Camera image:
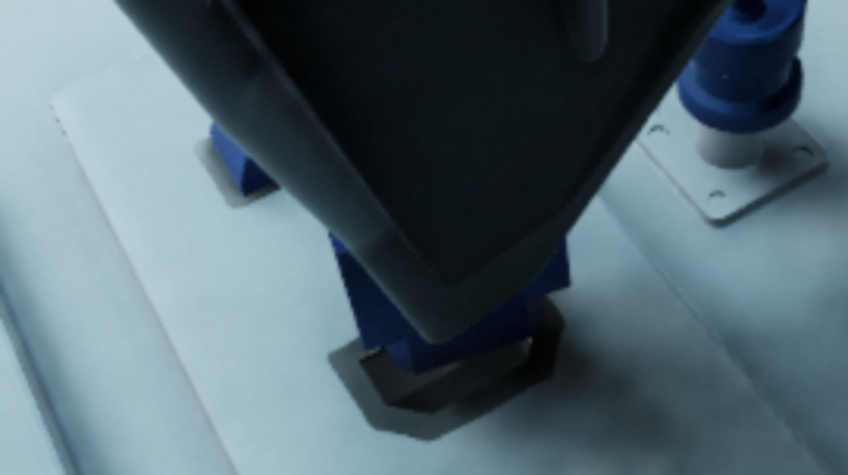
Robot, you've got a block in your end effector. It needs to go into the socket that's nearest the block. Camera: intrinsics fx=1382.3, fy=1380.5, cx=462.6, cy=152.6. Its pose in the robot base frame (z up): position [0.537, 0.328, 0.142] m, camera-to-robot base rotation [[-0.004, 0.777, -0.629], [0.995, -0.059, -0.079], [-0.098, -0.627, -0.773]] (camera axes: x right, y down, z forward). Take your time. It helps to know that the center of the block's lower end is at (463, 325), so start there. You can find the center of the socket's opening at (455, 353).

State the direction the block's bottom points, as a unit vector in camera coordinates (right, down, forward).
[0.11, 0.62, 0.78]
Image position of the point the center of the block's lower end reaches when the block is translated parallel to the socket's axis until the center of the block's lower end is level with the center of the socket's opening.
(465, 339)
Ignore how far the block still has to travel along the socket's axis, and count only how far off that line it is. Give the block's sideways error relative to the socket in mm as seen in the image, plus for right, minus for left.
+1.3 mm
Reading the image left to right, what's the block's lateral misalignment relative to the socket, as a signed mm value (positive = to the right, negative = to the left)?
+1.3 mm
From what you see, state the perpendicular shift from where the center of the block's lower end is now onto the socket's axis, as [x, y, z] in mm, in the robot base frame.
[1.6, -1.1, 0.0]
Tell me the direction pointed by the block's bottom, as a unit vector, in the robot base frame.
[-0.01, 0.01, -1.00]
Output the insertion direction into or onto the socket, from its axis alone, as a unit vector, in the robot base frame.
[0.00, 0.00, -1.00]
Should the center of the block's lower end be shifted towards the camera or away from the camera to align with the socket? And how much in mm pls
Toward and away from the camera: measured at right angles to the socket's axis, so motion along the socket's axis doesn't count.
1.4 mm towards
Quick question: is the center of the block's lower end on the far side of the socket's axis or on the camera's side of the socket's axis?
far side
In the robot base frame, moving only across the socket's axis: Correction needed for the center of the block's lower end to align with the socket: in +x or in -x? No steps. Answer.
+x
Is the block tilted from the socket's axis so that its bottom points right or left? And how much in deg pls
1 deg right
